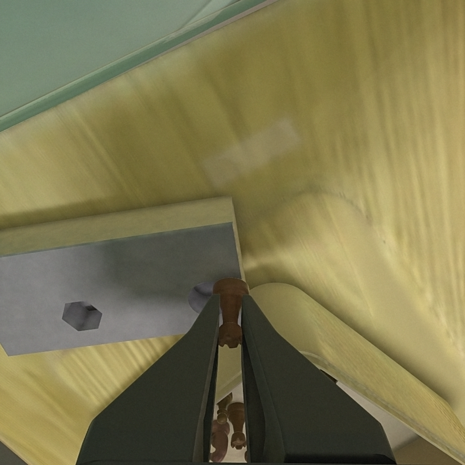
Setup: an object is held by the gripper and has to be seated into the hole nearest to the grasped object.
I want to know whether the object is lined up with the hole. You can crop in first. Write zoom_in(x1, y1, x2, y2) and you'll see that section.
zoom_in(150, 200, 310, 360)
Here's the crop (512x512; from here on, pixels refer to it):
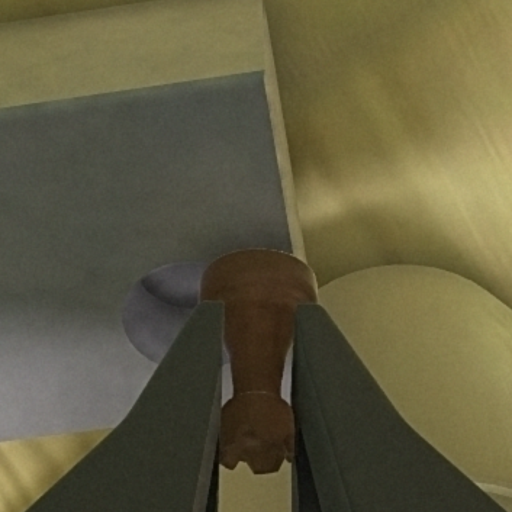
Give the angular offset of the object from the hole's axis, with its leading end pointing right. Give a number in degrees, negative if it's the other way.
0
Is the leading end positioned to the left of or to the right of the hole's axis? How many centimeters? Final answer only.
Right, 0.91 cm
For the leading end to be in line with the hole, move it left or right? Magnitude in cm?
Left, 0.91 cm
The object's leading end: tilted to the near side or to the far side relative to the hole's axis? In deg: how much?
Near side, 19°
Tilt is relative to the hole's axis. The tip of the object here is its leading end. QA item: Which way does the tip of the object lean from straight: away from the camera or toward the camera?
The tip leans 19° toward the camera.
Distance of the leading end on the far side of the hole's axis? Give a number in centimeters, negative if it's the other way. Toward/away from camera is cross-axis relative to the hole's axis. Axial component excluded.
-1.24
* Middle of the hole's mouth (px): (190, 317)
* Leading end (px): (258, 282)
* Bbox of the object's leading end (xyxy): [199, 246, 316, 314]
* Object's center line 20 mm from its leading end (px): (257, 420)
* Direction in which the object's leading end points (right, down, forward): [0.00, -0.72, 0.69]
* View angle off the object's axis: 55°
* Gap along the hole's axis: 0.80 cm
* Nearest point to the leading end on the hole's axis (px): (188, 354)
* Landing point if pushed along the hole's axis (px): (257, 247)
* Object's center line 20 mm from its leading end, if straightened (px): (260, 385)
